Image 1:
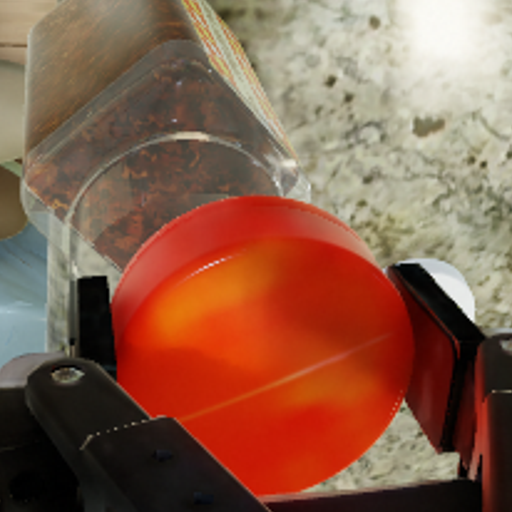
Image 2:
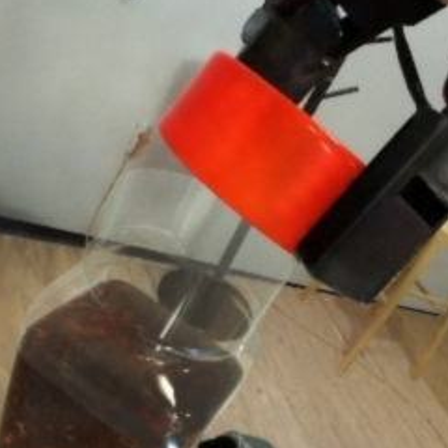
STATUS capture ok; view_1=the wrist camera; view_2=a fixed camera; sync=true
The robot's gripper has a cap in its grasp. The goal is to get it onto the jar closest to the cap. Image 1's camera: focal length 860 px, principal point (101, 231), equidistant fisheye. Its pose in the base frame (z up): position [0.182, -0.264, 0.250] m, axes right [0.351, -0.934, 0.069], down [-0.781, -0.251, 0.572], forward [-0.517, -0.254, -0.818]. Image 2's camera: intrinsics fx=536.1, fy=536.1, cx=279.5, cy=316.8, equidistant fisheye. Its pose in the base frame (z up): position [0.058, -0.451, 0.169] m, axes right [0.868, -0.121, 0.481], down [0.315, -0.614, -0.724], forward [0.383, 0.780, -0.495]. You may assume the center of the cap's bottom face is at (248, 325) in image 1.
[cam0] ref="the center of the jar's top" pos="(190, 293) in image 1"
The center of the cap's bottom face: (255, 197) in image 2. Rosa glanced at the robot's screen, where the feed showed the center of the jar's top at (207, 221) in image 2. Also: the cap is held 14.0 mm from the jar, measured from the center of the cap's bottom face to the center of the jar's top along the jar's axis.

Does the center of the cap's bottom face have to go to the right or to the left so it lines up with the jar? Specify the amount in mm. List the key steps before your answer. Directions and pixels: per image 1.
Leading end at (248, 325), jar at (190, 293)
Gap along the axis ≈ 14.0 mm
Pushed straight on, it lands at (235, 282)
Its miss has a component of 45.8 px to the right
Scale that way ≈ 4.75 px/mm
Offset = 45.8 / 4.75 = 9.6 mm
So: left, 9.6 mm

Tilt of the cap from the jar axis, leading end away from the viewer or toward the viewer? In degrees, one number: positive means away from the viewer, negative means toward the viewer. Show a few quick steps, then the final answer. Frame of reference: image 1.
If it were straight, the cap would be seen about 43° from end-on
It's seen about 30° from end-on
Its rear end leans 43 - 30 = 13° toward the viewer, so its leading end points away from the viewer
So: 13

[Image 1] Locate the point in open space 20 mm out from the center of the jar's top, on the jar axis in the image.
(206, 358)

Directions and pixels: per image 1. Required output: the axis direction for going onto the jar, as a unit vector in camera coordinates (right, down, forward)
[-0.07, -0.57, 0.82]

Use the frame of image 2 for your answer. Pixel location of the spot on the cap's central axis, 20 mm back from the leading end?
(310, 130)

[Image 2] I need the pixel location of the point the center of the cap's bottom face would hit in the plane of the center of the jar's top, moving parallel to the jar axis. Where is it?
(228, 244)
